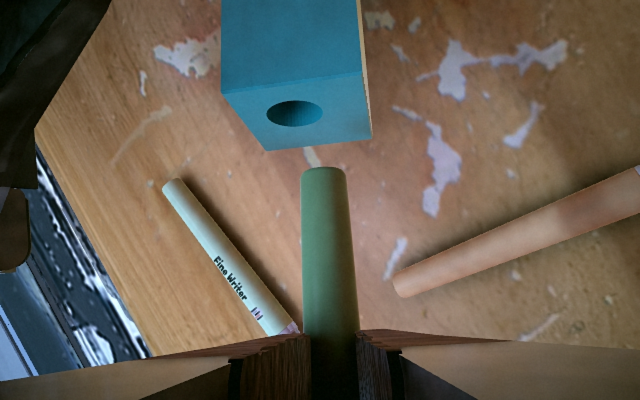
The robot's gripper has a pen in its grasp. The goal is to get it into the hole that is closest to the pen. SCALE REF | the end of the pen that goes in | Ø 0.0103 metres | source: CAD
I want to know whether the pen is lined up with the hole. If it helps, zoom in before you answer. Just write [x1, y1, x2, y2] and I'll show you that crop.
[200, 60, 540, 400]
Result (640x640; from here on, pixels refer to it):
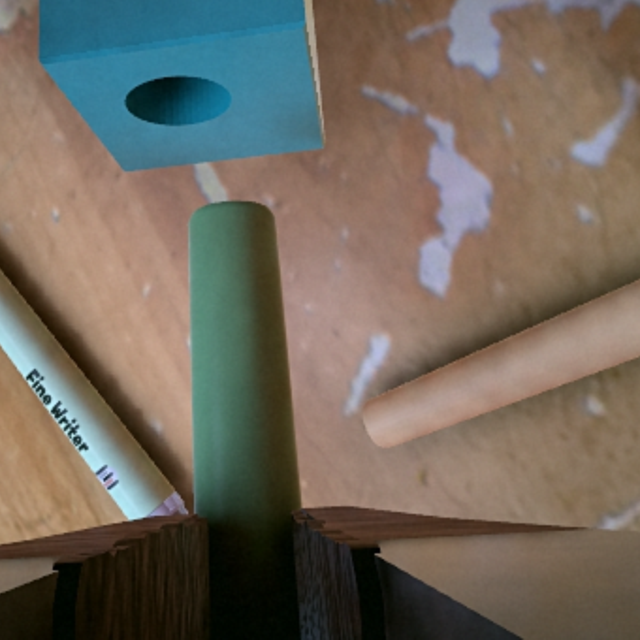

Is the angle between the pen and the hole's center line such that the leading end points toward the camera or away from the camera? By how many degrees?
1° away

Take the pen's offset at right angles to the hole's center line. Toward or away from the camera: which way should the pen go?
Toward the camera

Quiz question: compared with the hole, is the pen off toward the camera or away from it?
Away from it
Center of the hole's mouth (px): [178, 102]
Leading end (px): [231, 212]
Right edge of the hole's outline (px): [231, 99]
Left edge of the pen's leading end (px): [187, 214]
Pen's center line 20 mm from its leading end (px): [242, 400]
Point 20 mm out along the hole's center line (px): [185, 279]
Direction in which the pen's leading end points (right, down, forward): [-0.05, -0.95, 0.30]
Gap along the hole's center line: 12.4 mm
